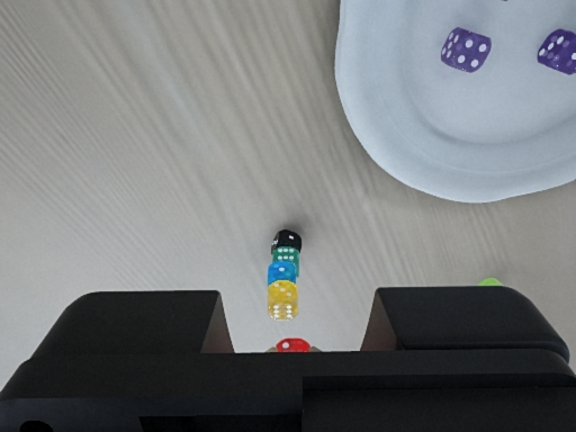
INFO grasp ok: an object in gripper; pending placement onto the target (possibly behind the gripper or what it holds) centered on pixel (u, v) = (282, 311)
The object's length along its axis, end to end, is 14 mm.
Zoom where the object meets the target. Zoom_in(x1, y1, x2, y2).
zoom_in(240, 280, 360, 400)
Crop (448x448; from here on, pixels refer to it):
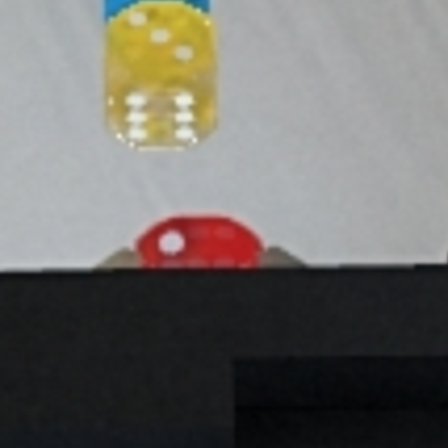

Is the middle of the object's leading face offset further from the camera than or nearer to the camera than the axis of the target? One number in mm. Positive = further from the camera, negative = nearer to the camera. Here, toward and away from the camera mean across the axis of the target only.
-0.2

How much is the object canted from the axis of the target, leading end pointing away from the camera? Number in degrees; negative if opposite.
-2.8
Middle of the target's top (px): (160, 117)
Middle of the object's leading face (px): (198, 247)
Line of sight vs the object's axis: 56.1 degrees
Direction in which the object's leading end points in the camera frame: [-0.01, -0.61, 0.80]
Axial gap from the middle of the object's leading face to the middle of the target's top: 19.2 mm
